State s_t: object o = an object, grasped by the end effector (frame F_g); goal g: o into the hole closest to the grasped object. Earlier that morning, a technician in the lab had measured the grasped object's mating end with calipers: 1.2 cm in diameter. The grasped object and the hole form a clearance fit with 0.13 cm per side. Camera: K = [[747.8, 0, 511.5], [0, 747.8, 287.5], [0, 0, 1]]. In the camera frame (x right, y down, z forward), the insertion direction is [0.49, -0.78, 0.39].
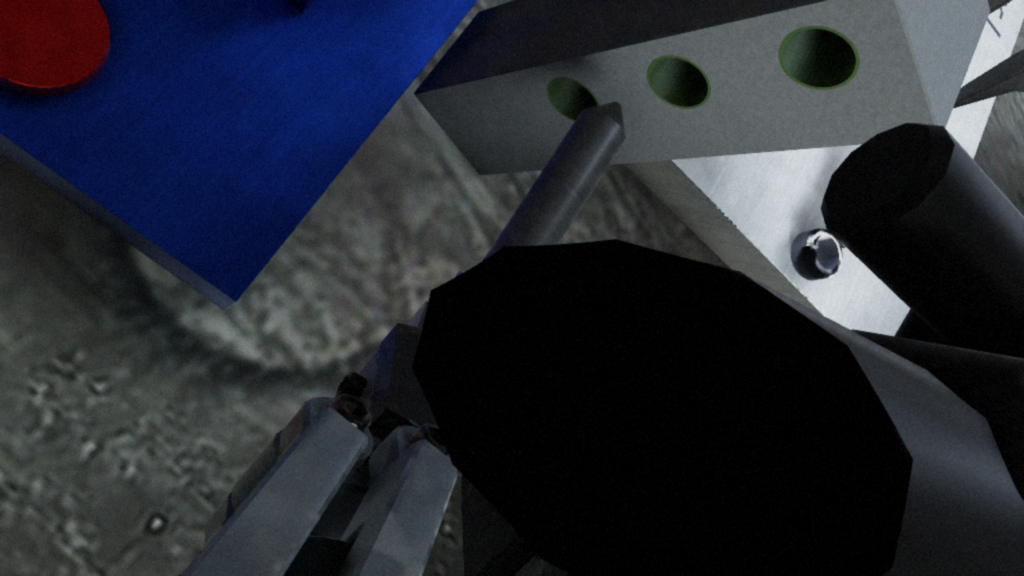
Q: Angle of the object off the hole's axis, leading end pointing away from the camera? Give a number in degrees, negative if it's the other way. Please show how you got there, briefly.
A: Leading end at (617, 104)
30 mm back along its center line: (548, 209)
If it were straight, that would be at (556, 199)
The difference has a component of 15.1 px further from the camera
At about 2.29 px/mm, that's 15.1 / 2.29 = 6.6 mm
Its rear end leans asin(6.6 / 30) = 13° that way, so its leading end points nearer to the camera
So: -13

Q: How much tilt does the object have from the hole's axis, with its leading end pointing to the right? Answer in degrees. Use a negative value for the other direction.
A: 1

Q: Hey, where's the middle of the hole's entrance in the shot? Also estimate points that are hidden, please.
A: (678, 82)

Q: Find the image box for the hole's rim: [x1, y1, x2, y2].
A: [649, 57, 707, 106]

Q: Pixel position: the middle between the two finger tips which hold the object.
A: (455, 333)

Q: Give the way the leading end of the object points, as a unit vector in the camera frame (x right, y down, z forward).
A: [0.54, -0.83, 0.17]

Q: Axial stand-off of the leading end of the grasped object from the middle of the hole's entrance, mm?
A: 13.0 mm

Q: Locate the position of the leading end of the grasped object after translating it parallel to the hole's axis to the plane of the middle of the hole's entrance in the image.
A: (641, 66)

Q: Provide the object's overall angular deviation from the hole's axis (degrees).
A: 13
